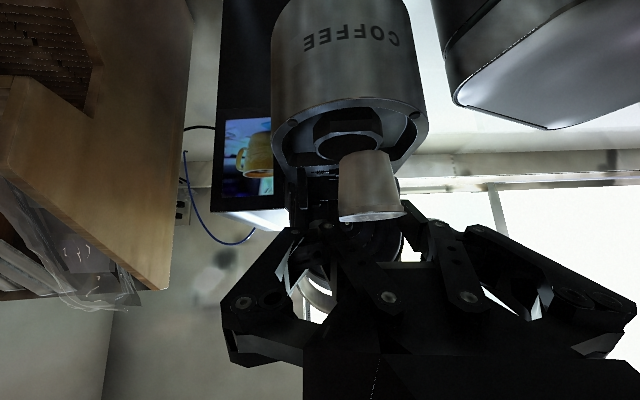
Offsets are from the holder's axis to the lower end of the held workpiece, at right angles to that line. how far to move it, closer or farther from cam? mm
farther, 3.4 mm
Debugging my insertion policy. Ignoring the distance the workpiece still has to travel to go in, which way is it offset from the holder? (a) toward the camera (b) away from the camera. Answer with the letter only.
a
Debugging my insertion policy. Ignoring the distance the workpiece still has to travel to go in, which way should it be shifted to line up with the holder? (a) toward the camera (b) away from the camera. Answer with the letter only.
b
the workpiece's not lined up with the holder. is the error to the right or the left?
to the right
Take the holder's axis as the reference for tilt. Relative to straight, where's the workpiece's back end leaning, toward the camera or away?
It's leaning away from the camera.
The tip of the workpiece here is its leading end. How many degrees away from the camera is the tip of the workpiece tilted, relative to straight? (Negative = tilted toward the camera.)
-2.0°
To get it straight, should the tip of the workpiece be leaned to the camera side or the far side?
Lean it 2.0° to the far side.
